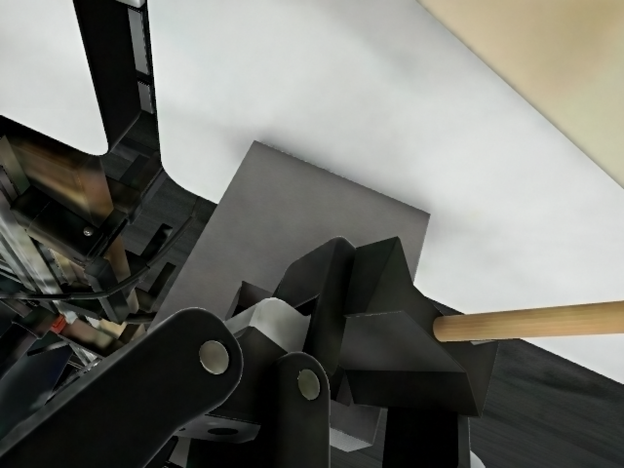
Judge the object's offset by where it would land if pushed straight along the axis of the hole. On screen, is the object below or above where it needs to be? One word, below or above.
below
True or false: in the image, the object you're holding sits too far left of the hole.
False
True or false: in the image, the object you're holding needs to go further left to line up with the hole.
True
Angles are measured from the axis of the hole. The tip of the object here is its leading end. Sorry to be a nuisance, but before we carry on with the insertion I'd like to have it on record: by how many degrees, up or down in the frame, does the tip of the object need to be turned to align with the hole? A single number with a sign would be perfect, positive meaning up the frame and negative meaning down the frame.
-11°
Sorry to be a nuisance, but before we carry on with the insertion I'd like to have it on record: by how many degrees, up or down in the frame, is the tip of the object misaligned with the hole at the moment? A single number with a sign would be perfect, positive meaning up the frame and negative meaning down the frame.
+11°
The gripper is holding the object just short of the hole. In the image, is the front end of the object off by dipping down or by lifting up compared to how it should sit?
up
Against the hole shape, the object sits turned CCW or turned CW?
CW
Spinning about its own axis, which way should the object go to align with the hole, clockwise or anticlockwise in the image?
It should go anticlockwise.
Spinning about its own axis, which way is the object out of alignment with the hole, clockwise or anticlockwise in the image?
It's out clockwise.
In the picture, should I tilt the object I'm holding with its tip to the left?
No
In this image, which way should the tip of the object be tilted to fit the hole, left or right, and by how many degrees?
Right, 25 degrees
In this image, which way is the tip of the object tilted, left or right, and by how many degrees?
Left, 25 degrees
